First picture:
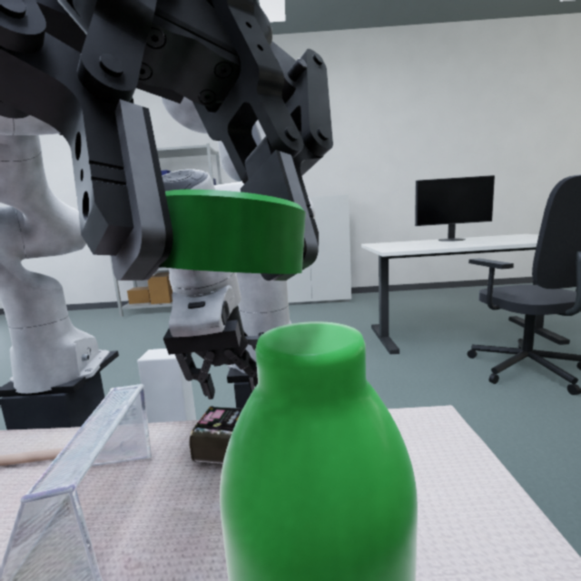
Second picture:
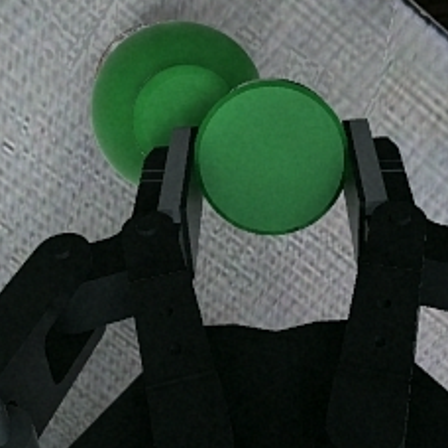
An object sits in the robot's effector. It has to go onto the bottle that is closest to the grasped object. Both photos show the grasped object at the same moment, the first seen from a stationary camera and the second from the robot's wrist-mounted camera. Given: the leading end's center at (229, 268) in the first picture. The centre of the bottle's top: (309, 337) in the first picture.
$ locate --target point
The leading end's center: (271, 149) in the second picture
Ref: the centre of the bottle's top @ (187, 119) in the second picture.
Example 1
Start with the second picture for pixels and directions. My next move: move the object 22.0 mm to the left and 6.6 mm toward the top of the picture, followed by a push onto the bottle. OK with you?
No. Swing the object's back end 9° to the right, pivoting on its leading end. Then make that move, and push it straight on.
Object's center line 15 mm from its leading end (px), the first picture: (231, 212)
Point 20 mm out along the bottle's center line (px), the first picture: (306, 273)
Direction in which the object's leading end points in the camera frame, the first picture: [-0.06, 0.99, 0.10]
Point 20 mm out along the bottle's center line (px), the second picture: (191, 125)
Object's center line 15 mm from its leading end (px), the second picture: (271, 157)
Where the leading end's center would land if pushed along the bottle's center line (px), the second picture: (258, 140)
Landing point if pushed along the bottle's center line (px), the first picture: (237, 351)
